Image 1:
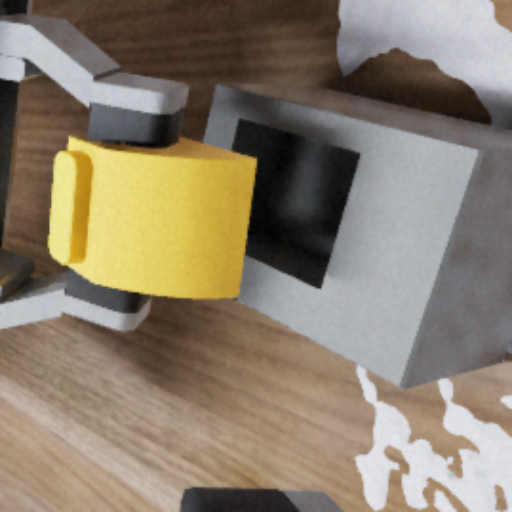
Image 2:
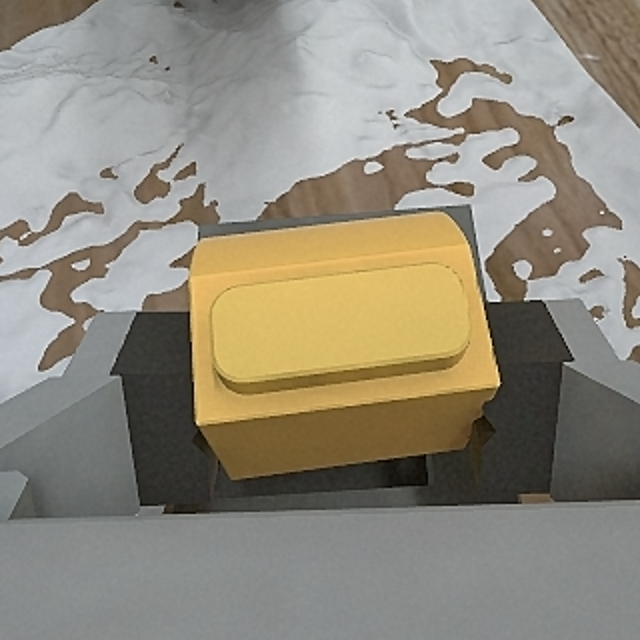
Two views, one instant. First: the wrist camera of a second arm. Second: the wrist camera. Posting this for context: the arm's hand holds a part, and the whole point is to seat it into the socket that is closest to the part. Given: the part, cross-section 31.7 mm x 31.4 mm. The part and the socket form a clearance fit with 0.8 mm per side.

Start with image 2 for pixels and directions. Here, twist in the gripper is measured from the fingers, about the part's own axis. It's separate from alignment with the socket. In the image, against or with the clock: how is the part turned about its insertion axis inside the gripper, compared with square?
against the clock
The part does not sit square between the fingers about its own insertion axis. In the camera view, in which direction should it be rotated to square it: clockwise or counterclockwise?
Clockwise
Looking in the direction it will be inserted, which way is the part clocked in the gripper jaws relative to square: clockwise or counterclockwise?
Counterclockwise
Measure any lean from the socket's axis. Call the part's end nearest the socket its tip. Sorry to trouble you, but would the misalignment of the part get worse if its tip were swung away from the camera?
Yes
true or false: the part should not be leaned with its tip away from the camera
true
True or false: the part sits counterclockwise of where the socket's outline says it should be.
True.
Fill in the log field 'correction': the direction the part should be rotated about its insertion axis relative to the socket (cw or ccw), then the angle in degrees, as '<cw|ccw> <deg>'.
cw 5.1
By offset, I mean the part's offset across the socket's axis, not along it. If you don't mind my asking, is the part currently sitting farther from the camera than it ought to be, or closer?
closer
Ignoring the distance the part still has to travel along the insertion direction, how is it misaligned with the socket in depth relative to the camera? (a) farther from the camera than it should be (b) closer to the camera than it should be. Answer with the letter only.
b
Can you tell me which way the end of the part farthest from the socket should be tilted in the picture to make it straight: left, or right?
Left
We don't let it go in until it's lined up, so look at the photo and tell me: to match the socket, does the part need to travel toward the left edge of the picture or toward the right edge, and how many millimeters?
Toward the left edge, 2.6 mm
